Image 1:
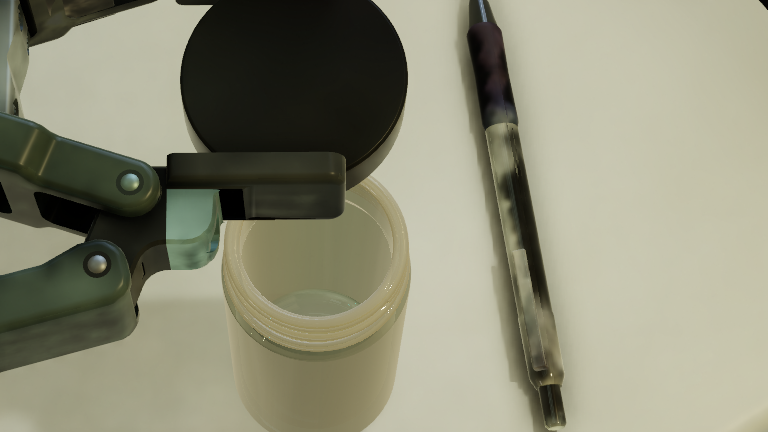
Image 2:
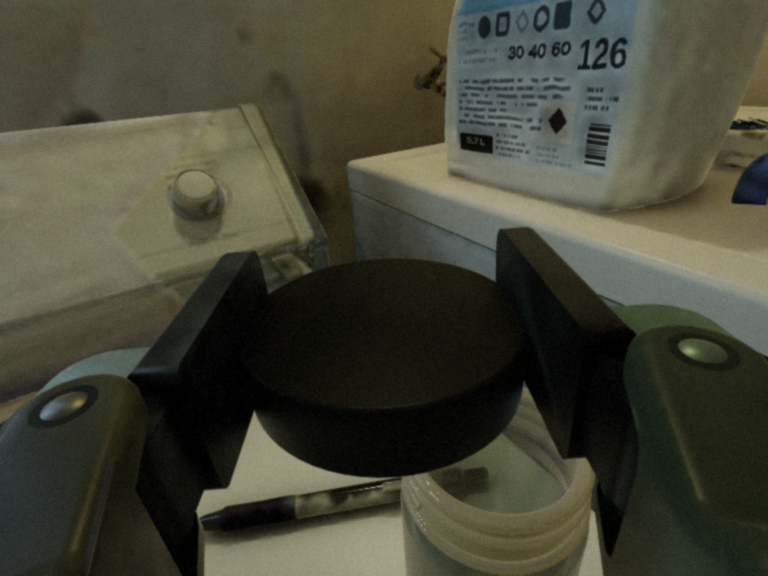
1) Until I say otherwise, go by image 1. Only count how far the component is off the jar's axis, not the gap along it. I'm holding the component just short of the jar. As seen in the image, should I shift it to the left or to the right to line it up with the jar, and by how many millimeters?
To the right, 5.0 mm
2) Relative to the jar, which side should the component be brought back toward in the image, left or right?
Right
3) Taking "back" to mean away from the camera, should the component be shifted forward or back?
forward
